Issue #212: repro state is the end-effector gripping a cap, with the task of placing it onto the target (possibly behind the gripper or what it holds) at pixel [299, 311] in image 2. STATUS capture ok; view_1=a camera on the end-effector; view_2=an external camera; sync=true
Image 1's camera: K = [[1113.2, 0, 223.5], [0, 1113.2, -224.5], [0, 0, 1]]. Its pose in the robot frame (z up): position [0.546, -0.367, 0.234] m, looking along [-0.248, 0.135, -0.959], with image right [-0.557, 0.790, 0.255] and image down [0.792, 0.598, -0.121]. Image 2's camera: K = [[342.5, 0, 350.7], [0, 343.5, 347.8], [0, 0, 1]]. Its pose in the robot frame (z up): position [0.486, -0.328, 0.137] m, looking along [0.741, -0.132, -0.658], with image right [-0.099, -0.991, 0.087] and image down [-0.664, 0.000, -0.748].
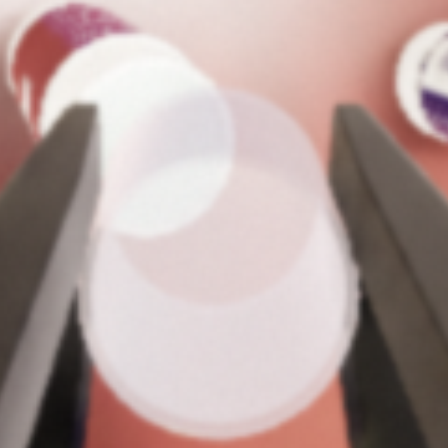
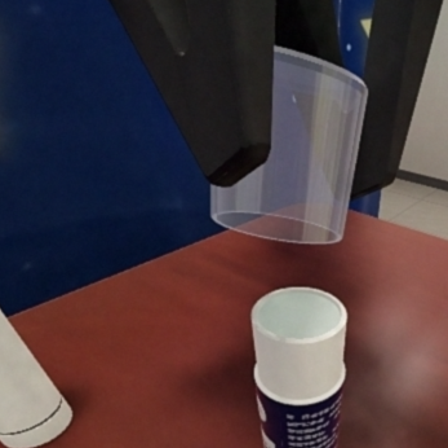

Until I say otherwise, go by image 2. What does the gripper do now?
Tilt the cap's back end 8° left and 12° closer to the camera, pivoting on its leading end. Shift the cap 4 mm right. Then push it straight on.
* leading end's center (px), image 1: [214, 200]
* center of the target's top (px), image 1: [151, 146]
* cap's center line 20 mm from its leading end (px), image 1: [218, 276]
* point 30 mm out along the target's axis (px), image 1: [207, 204]
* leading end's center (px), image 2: [279, 226]
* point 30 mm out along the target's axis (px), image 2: [298, 174]
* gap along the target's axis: 20 mm
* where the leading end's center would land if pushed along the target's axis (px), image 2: [284, 311]
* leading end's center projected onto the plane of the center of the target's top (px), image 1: [174, 161]
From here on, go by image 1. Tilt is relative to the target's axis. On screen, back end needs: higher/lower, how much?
Higher, 6°
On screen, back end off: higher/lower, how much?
Lower, 6°
